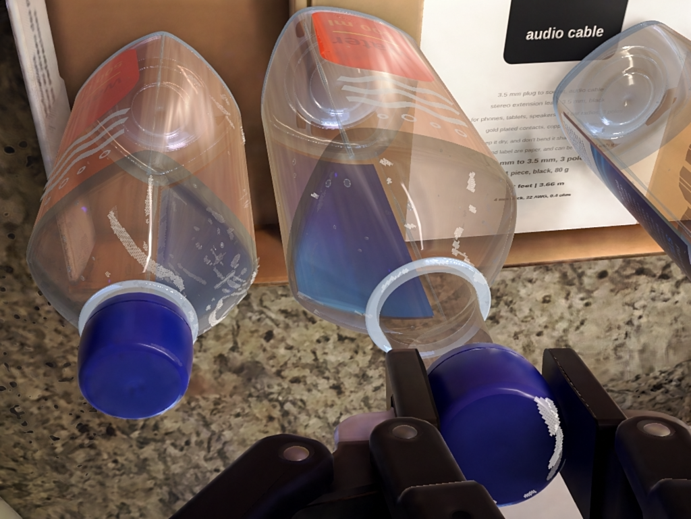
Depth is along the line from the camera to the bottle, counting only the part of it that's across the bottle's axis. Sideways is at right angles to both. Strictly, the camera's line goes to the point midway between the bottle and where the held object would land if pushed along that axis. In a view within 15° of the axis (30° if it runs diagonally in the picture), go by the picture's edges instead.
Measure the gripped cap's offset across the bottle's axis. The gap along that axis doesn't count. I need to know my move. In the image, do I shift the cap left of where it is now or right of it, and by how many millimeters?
Left of it, 3 mm
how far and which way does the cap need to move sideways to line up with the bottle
3 mm left
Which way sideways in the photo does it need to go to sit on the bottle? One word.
left
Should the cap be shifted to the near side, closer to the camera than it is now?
Yes
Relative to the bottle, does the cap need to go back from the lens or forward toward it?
Forward toward the lens, 3 mm.
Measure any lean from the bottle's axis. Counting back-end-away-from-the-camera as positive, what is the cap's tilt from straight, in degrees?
-22 degrees
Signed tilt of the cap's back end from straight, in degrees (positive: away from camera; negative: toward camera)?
-22°
